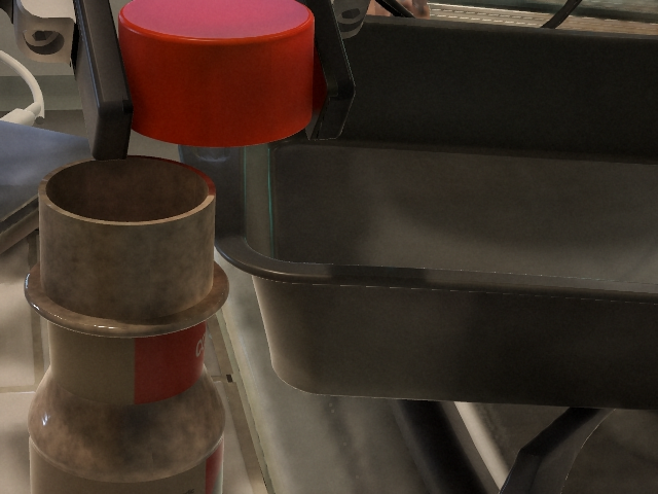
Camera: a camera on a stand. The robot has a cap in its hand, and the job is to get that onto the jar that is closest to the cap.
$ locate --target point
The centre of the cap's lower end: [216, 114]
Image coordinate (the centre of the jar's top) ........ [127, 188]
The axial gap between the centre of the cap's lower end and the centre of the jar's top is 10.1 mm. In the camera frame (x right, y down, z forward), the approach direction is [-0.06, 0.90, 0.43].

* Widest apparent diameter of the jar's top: 178 px
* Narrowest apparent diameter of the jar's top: 70 px
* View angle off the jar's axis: 67°
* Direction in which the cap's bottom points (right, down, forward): [-0.03, 0.91, 0.41]
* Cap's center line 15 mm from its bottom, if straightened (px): [218, 50]
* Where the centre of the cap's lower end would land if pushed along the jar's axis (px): [215, 156]
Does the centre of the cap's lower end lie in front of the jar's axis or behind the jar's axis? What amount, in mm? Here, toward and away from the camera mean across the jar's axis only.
19 mm behind
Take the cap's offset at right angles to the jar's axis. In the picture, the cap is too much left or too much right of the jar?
Too much right
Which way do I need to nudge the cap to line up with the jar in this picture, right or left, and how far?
Left, 19 mm
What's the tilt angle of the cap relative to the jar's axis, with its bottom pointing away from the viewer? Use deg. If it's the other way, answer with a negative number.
-1
